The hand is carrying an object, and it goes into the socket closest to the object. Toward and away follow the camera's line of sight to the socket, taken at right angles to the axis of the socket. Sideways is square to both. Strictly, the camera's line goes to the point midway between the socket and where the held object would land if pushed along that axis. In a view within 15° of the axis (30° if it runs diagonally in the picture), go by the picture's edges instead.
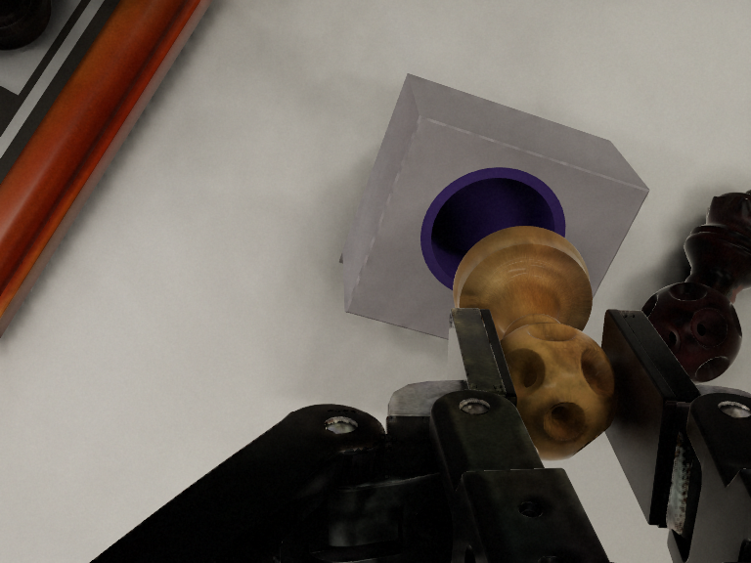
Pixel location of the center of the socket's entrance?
(493, 235)

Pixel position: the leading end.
(519, 286)

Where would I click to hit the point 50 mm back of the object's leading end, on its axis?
(558, 409)

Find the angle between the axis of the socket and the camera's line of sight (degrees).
28°

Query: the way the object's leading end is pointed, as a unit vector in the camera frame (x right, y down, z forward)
[0.01, -0.42, 0.91]

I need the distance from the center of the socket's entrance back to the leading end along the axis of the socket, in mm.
35.8 mm

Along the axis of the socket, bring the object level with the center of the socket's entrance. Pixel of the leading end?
(493, 219)

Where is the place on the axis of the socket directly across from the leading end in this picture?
(518, 304)

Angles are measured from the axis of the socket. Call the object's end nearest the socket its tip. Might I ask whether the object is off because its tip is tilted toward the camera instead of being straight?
No

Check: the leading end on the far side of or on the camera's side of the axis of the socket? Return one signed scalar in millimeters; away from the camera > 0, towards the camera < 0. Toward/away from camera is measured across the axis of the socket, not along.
-4.2

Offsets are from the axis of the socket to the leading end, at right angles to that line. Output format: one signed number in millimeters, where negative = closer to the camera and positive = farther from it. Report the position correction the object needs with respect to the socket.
4.2
